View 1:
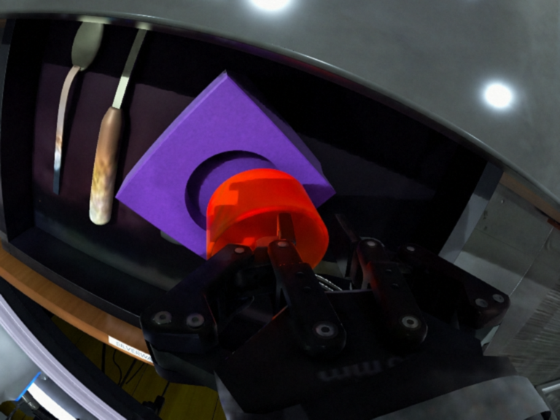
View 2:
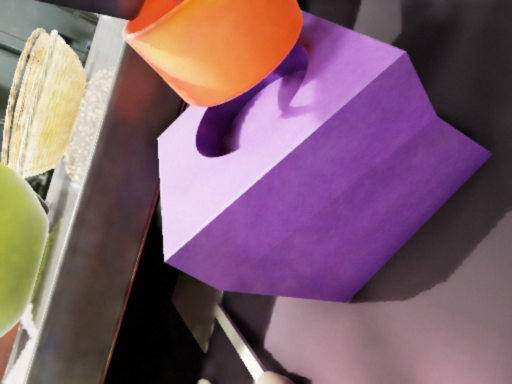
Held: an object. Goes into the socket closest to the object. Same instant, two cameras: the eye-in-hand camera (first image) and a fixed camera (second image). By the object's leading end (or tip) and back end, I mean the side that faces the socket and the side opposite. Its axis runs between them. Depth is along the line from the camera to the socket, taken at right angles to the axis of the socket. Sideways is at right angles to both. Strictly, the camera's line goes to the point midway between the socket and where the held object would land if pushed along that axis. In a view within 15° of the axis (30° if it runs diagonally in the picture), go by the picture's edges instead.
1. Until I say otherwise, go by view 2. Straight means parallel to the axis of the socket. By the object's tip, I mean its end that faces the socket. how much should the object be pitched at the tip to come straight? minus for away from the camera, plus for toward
+3.2°

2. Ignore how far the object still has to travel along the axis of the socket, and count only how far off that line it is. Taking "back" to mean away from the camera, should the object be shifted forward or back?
forward

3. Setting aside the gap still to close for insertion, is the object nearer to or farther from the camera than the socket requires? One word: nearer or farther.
farther

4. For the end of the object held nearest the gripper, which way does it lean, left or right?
right

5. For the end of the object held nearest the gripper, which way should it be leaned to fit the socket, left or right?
left

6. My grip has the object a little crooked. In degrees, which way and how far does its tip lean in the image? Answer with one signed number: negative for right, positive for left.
6.3°

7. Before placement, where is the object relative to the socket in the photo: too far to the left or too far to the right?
It's too far to the right.

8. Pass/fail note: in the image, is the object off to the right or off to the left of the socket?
Off to the right
